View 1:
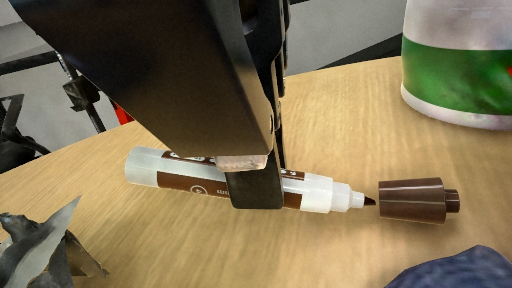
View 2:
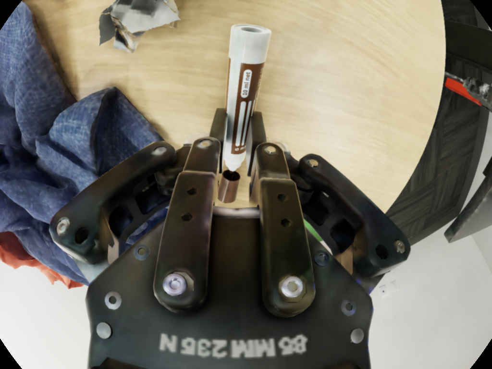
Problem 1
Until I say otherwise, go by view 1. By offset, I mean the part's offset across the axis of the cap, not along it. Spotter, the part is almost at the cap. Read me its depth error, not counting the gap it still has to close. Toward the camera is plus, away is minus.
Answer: -2.5 mm
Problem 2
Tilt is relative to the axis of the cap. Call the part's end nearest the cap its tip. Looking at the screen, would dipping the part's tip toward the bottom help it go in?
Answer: No
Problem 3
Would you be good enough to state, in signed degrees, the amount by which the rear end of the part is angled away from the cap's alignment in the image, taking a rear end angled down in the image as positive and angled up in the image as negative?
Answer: -8°
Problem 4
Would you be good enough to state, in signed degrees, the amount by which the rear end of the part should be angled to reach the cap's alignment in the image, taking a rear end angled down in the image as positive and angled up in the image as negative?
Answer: +8°
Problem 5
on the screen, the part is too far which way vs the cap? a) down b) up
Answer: a
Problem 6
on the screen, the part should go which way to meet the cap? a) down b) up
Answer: b
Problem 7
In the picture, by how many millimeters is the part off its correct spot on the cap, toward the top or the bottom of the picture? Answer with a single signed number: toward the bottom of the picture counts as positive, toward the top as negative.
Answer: +1.7 mm
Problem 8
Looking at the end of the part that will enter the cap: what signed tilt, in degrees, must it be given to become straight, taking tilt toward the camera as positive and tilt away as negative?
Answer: 17°
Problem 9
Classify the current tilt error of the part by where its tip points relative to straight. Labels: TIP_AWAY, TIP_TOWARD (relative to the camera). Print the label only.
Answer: TIP_AWAY
